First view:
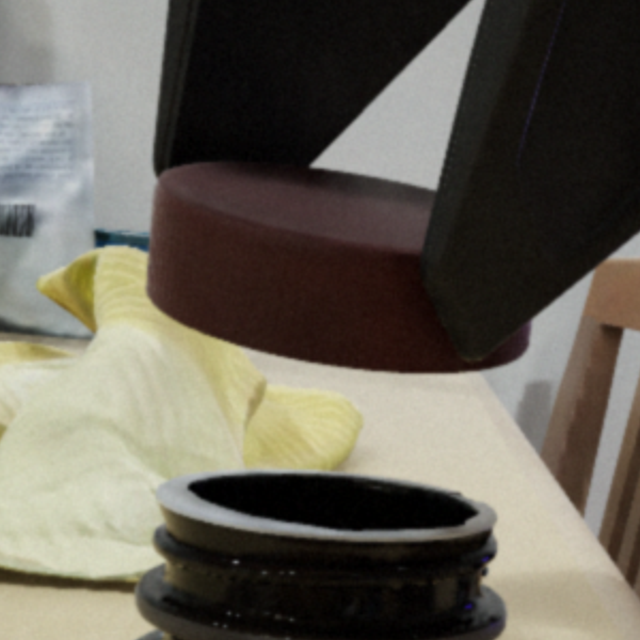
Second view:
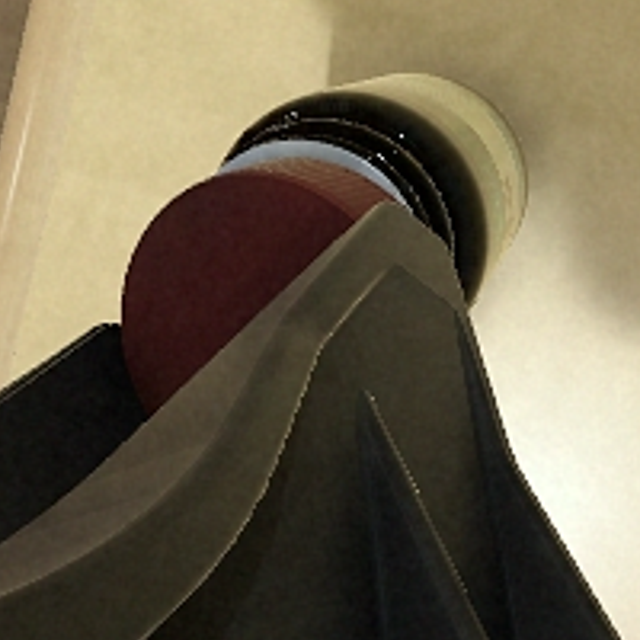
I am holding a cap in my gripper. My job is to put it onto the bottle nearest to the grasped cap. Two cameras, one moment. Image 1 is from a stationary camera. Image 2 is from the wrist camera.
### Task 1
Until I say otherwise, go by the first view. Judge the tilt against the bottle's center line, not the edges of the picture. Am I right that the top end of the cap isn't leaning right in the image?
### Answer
No
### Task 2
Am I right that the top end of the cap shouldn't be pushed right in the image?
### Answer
Yes
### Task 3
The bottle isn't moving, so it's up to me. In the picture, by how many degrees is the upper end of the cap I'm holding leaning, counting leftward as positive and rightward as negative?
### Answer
-3°
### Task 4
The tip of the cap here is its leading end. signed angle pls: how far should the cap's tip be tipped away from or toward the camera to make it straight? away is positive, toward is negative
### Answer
-10°
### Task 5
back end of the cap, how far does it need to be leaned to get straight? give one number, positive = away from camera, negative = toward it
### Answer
+10°
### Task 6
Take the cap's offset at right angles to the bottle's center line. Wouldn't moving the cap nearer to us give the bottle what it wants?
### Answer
Yes
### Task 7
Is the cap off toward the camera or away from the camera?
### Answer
away from the camera
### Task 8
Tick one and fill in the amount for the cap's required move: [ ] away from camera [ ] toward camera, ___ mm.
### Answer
Toward camera, 6.8 mm
